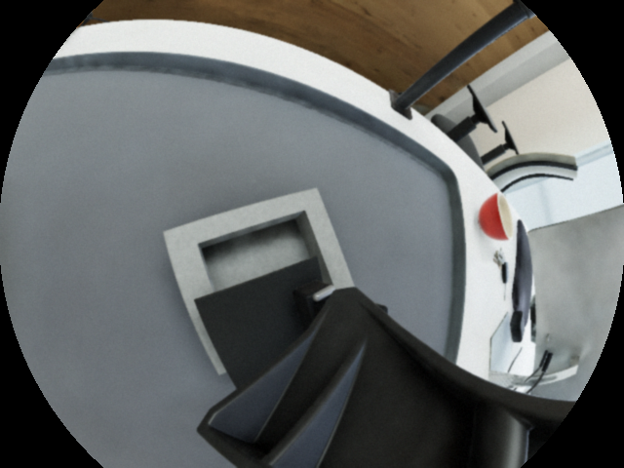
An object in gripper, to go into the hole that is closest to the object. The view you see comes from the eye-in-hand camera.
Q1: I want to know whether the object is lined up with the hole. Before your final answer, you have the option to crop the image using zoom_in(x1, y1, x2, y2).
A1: zoom_in(110, 148, 430, 468)
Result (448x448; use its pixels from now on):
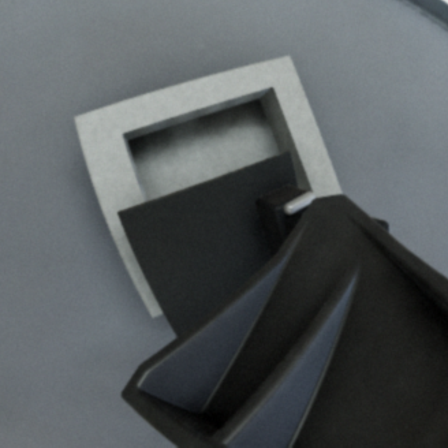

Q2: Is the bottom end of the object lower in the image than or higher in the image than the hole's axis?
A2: Lower
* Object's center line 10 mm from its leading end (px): (242, 258)
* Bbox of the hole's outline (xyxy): [121, 86, 318, 272]
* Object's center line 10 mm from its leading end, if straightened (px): (237, 254)

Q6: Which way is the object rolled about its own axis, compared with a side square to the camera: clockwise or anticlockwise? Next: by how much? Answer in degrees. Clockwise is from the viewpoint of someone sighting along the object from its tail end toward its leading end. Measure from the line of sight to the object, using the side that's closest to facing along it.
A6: 27 degrees clockwise

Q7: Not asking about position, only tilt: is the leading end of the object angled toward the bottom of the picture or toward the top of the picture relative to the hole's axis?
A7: Up

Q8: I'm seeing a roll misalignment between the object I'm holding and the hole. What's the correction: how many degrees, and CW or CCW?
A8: 2° CCW

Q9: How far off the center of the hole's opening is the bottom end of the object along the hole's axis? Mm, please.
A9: Unclear when looking along the axis: roughly 6 to 20 mm. A look from the side would settle it.
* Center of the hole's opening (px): (225, 175)
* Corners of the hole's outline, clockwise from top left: (121, 133), (273, 86), (318, 206), (175, 272)
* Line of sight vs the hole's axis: 12 degrees
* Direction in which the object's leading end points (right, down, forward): [-0.55, 0.00, 0.83]

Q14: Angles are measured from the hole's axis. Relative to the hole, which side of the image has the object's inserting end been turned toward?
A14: Left
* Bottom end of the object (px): (231, 248)
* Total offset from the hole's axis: 30 mm
